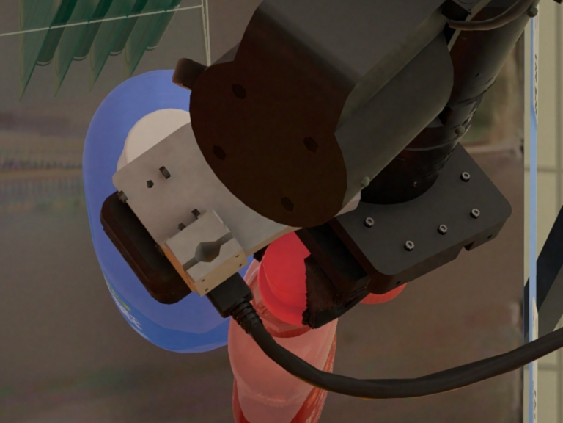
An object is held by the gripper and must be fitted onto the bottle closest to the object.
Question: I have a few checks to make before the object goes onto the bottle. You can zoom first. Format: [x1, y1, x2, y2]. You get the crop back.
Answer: [190, 180, 400, 390]
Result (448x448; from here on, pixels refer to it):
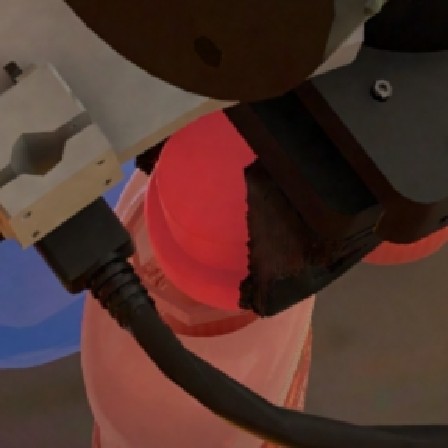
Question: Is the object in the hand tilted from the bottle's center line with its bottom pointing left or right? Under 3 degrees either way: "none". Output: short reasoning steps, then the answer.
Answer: Bottom at x=241, y=221
20 mm back along its center line: x=232, y=185
If it were straight, that would be at x=242, y=189
The difference has a component of 9.6 px left
At about 5.28 px/mm, that's 9.6 / 5.28 = 1.8 mm
Its rear end leans asin(1.8 / 20) = 5° that way, so its bottom points right
So: right
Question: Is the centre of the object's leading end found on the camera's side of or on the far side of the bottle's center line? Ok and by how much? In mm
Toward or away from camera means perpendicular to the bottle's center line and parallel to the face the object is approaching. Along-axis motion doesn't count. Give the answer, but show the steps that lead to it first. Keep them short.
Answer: Bottom at x=241, y=221, bottle at x=202, y=240
Gap along the axis ≈ 3.7 mm
Pushed straight on, it lands at x=240, y=226
Its miss has a component of 14.3 px away from the camera
Scale that way ≈ 4.91 px/mm
Offset = 14.3 / 4.91 = 2.9 mm
So: 2.9 mm to the far side
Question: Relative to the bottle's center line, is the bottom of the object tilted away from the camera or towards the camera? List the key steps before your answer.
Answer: If it were straight, the object would be seen about 17° from end-on
It's seen about 20° from end-on
Its rear end leans 20 - 17 = 3° away from the camera, so its bottom points towards the camera
So: towards
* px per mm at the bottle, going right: 5.1
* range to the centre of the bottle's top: 67.6 cm
